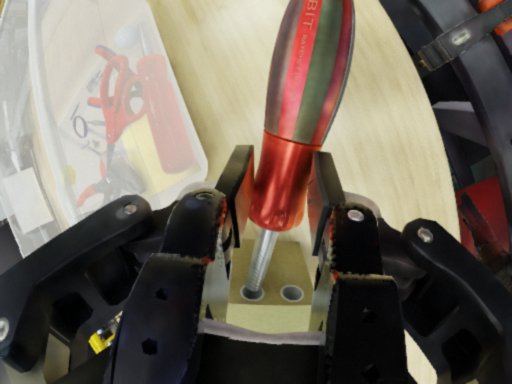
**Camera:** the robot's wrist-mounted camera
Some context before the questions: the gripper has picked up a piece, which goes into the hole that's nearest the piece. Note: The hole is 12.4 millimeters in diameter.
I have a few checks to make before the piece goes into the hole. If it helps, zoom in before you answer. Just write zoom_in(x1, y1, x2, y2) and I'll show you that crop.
zoom_in(200, 230, 300, 330)
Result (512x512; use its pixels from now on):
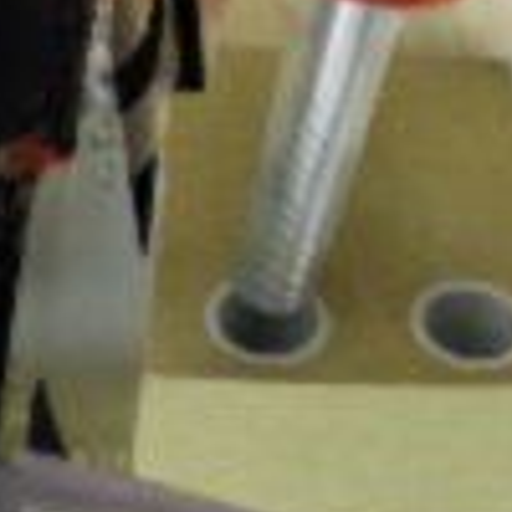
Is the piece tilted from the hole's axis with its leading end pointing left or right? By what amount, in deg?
Left, 5.8°
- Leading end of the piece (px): (272, 284)
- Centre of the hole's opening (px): (267, 318)
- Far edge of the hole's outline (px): (272, 283)
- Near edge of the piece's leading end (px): (267, 315)
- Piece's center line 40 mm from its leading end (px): (346, 21)
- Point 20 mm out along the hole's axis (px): (283, 195)
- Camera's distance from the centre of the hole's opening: 15.4 cm
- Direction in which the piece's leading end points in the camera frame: [-0.19, 0.88, 0.43]
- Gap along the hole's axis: 4.3 mm
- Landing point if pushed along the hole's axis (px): (269, 308)
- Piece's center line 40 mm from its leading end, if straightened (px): (307, 5)
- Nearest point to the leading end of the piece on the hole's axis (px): (271, 293)
